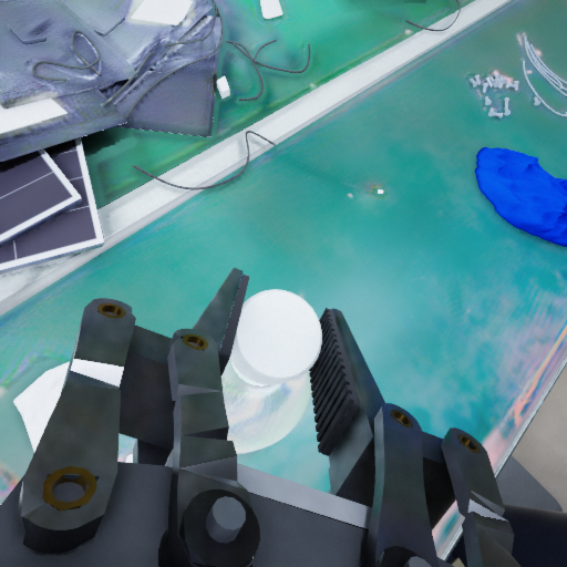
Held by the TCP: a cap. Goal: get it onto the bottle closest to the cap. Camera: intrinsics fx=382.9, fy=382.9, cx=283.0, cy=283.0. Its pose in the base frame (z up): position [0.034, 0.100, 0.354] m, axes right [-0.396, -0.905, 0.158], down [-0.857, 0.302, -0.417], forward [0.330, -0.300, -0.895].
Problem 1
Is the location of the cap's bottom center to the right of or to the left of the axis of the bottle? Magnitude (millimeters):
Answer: 0 mm
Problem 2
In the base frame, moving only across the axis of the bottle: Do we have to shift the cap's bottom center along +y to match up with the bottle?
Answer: No
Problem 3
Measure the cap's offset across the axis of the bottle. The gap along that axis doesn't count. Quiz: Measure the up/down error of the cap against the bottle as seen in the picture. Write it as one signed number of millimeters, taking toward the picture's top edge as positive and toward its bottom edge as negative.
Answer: -3 mm
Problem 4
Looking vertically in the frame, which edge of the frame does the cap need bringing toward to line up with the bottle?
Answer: The top edge
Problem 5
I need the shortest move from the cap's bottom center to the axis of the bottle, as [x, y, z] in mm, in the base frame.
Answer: [2.7, -1.6, 0.0]
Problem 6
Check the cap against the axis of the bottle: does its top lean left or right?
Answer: Right
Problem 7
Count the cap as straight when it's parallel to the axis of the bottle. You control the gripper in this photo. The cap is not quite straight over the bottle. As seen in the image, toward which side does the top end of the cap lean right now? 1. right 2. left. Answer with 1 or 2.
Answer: 1
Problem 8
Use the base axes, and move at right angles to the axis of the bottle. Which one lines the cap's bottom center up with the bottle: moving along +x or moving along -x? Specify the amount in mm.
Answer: 3 mm +x
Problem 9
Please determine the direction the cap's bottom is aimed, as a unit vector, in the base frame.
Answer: [0.16, 0.05, -0.99]
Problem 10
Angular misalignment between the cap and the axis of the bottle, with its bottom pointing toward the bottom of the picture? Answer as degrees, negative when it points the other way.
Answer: -7
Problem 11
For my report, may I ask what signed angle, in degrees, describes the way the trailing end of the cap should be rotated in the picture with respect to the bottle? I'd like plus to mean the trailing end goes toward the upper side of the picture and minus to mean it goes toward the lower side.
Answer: +7°
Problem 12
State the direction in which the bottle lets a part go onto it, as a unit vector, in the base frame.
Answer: [0.00, 0.00, -1.00]
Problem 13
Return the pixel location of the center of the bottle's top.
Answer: (260, 355)
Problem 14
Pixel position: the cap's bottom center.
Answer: (269, 340)
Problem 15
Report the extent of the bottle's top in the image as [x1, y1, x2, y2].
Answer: [231, 327, 290, 386]
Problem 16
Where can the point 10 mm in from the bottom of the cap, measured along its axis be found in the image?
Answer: (275, 336)
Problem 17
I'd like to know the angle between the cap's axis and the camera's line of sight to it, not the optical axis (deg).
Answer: 16
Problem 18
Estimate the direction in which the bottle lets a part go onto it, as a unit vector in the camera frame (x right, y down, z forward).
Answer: [-0.16, 0.42, 0.89]
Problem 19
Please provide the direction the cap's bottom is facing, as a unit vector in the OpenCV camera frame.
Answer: [-0.26, 0.29, 0.92]
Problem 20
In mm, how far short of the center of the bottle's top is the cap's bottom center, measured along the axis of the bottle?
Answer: 38 mm
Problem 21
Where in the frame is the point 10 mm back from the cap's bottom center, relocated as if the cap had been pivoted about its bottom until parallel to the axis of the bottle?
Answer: (272, 332)
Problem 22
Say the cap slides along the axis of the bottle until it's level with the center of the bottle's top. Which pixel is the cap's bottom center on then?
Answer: (259, 361)
